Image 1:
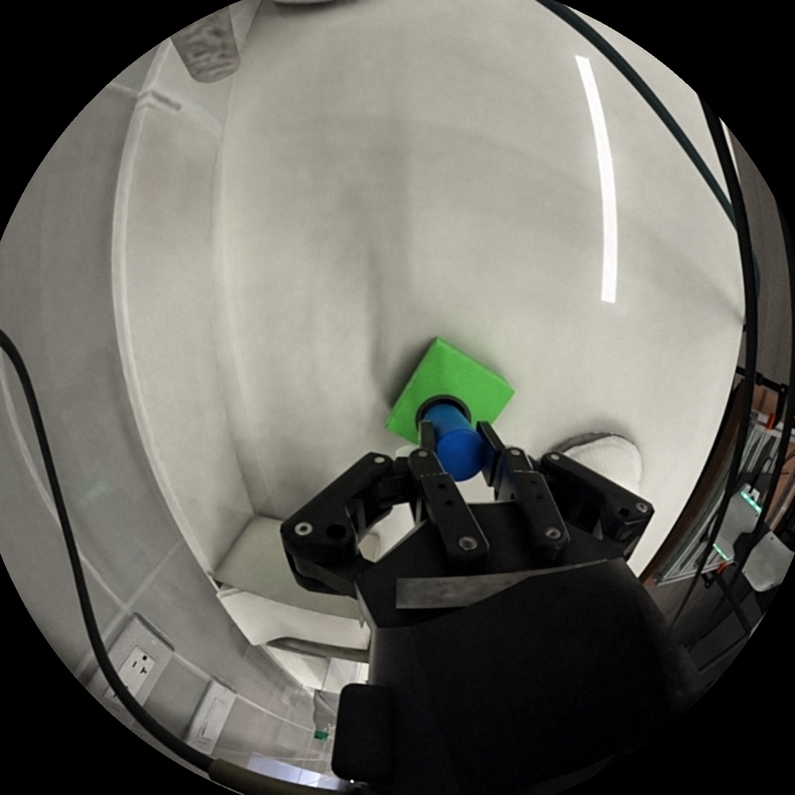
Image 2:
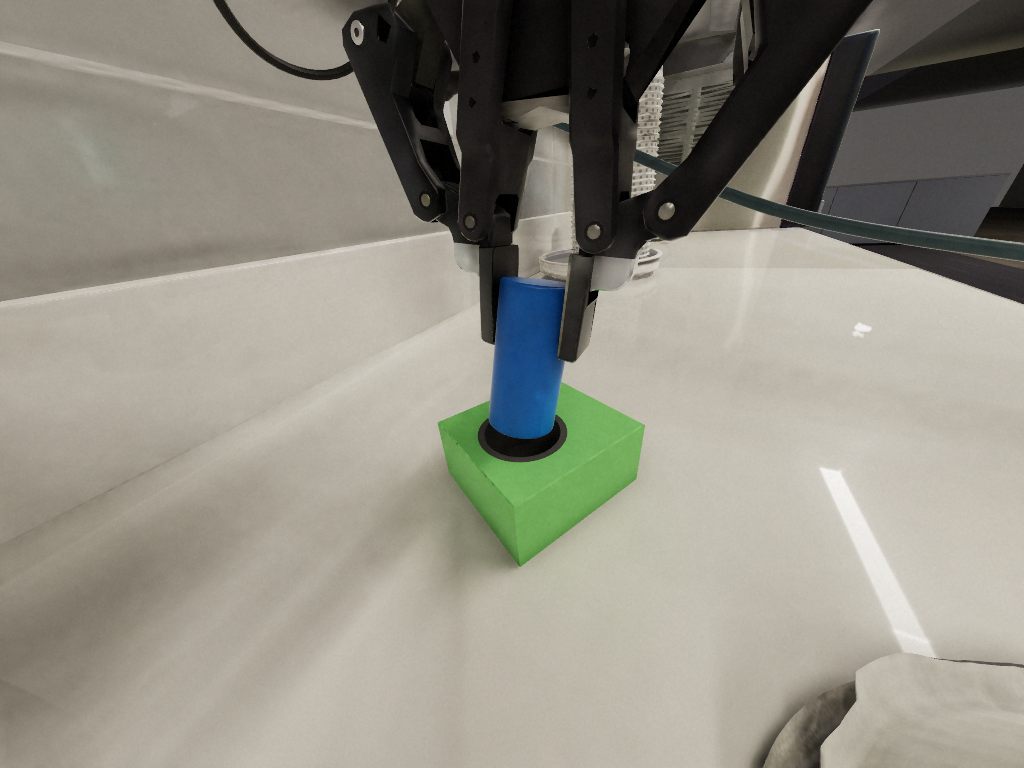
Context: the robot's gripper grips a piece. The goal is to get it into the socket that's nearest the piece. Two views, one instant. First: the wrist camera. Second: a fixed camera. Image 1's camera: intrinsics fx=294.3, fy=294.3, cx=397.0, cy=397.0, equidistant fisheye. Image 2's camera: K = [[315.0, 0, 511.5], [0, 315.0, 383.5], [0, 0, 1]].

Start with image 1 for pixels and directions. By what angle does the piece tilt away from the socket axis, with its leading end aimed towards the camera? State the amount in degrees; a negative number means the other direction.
-8.9
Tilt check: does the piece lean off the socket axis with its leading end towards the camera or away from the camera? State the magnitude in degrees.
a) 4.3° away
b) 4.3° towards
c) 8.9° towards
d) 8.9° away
d
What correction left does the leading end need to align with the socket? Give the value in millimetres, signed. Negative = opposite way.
0
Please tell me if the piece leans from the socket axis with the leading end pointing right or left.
Left
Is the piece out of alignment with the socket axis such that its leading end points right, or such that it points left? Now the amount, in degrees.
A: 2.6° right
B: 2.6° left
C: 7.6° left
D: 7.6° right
C
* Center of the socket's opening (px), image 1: [443, 421]
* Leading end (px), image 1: [443, 424]
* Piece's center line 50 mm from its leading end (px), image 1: [456, 449]
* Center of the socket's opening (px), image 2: [522, 430]
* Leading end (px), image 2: [520, 421]
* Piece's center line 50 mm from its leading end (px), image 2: [535, 310]
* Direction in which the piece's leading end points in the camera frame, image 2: [-0.10, 0.91, 0.40]
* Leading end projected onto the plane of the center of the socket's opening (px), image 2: [521, 430]
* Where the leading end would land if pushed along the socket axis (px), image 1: [442, 421]
